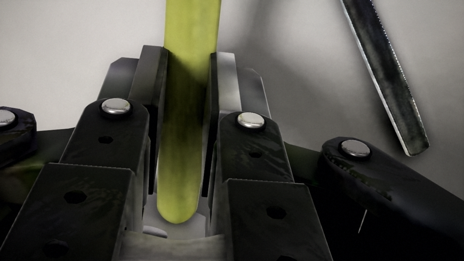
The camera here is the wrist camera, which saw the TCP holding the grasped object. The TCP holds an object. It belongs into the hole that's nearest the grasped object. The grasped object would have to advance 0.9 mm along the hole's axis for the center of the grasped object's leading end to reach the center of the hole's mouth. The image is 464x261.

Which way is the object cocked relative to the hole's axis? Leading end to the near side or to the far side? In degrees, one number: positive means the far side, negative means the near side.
+1

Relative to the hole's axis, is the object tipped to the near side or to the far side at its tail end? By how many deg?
Near side, 1°

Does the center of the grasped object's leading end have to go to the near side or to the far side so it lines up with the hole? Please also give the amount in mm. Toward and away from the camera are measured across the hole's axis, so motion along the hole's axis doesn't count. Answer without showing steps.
Near side, 8 mm

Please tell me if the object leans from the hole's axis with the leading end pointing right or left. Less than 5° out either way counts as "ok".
ok

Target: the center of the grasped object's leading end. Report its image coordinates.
(176, 216)

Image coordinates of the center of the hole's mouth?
(142, 234)

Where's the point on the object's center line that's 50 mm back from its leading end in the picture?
(187, 76)

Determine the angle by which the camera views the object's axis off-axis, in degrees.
48°

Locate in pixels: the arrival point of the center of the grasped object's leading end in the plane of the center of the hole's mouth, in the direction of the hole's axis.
(176, 218)

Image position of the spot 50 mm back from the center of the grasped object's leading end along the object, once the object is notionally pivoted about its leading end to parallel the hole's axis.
(188, 75)
